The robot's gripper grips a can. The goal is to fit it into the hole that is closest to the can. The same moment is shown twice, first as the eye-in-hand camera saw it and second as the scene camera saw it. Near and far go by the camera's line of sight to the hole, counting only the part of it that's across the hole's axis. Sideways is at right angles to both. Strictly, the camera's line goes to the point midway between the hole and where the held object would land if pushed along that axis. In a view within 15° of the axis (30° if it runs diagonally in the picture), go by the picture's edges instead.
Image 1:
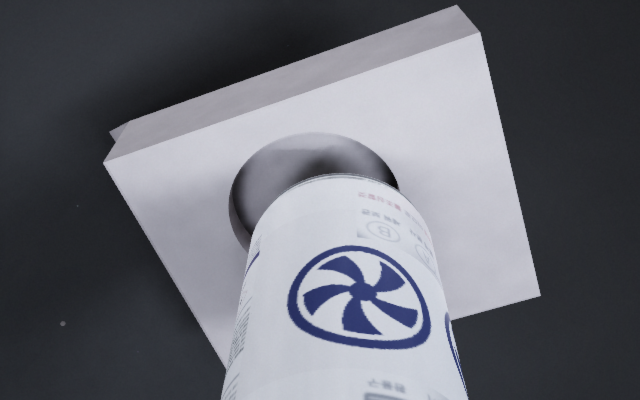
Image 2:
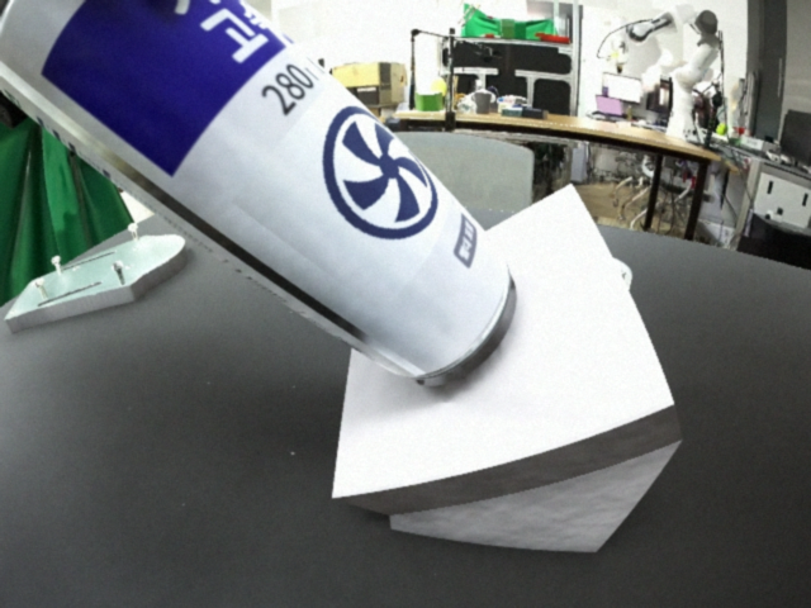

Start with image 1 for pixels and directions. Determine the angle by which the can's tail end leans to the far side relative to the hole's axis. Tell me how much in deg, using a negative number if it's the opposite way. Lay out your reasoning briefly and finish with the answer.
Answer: If it were straight, the can would be seen about 35° from end-on
It's seen about 36° from end-on
Its tail end leans 36 - 35 = 1° to the far side, so its leading end points to the near side
Final answer: 1
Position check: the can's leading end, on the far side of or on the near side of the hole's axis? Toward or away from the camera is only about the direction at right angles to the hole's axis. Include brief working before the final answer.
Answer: Image 1: leading end at [340, 247], hole at [315, 211]
Image 2: leading end at [443, 307], hole at [450, 318]
Let g be the gap along the axis, d the offset away from image 1's camera, and s the offset to the right in image 1
s ≈ 8.3 mm
In image 1 it looks 12.2 mm out along the axis: 0.52 g + 0.85 d - 0.03 s = 12.2
In image 2 it looks 4.5 mm out along the axis: 0.77 g - 0.42 d - 0.48 s = 4.5
Solving: g = 14.3 mm, d = 5.9 mm
Final answer: far side
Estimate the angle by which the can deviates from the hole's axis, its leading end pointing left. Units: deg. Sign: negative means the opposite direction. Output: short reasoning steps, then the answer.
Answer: Leading end at [340, 247]
50 mm back along its center line: [342, 355]
If it were straight, that would be at [348, 352]
The difference has a component of 5.5 px left
At about 3.7 px/mm, that's 5.5 / 3.7 = 1.5 mm
Its tail end leans asin(1.5 / 50) = 2° that way, so its leading end points right
Final answer: -2
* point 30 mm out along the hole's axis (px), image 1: [315, 261]
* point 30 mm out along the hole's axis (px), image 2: [404, 275]
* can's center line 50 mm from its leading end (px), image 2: [343, 224]
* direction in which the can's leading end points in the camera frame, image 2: [0.66, 0.52, 0.54]
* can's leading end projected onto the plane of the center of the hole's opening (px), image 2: [464, 327]
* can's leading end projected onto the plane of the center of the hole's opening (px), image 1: [339, 224]
